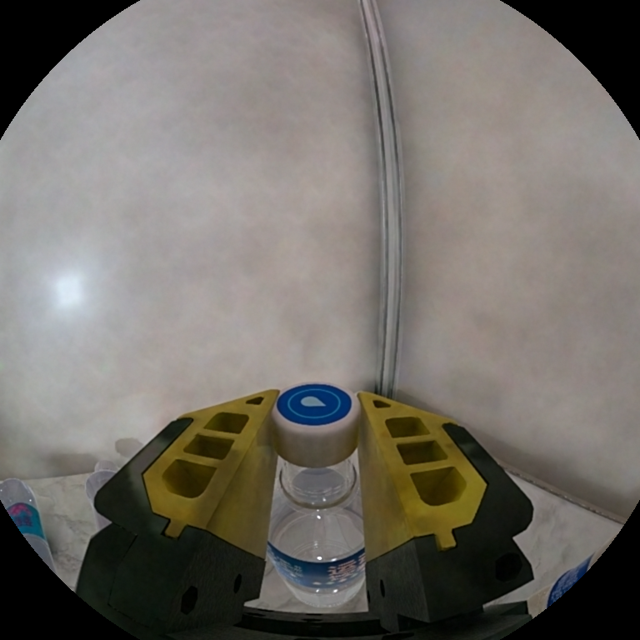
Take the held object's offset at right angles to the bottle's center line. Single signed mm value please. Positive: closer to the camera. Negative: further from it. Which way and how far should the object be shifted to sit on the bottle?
1.8
